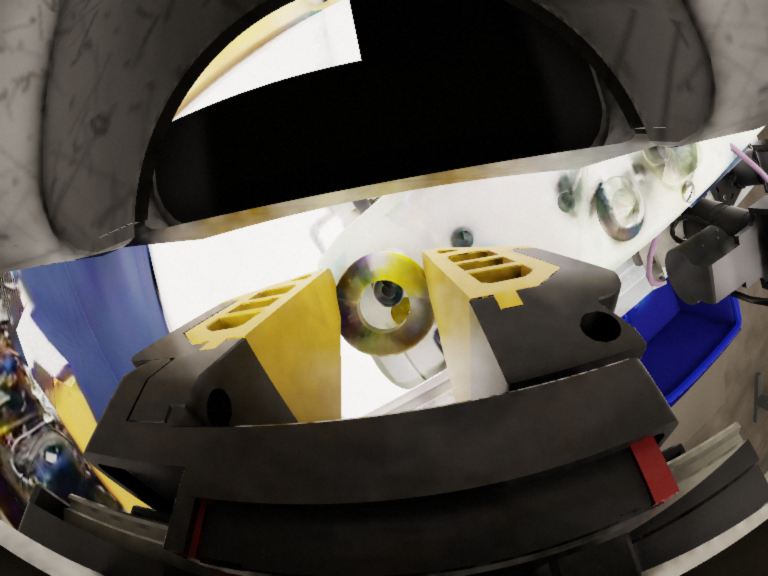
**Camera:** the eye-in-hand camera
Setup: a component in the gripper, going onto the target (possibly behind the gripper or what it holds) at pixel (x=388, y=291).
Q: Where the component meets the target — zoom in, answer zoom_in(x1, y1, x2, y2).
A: zoom_in(290, 210, 480, 400)
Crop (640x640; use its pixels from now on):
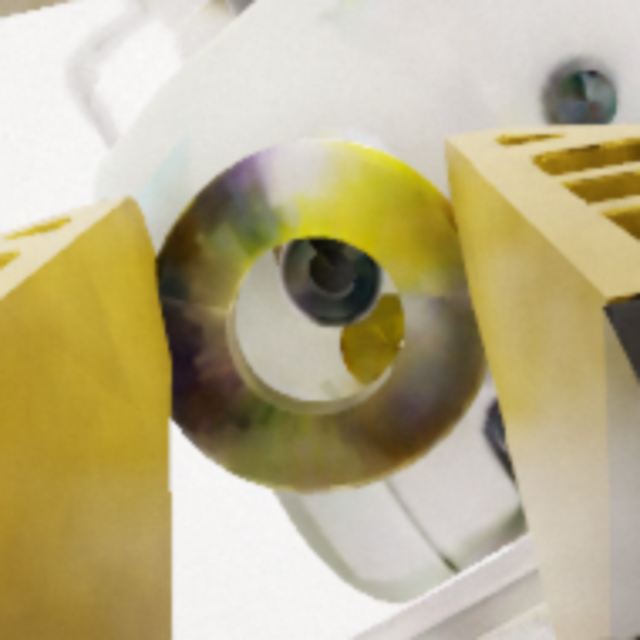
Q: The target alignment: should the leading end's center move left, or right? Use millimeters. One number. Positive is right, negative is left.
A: 1.7
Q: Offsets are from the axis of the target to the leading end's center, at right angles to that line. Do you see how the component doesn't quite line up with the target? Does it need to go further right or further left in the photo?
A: It needs to go further right.
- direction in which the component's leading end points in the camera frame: [0.05, -0.16, 0.99]
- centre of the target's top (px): [331, 274]
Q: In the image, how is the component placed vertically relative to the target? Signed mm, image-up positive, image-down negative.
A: -4.0 mm
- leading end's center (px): [315, 315]
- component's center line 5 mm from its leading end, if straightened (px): [313, 324]
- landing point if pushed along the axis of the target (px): [315, 312]
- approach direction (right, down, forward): [0.03, -0.14, 0.99]
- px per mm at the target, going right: 9.5
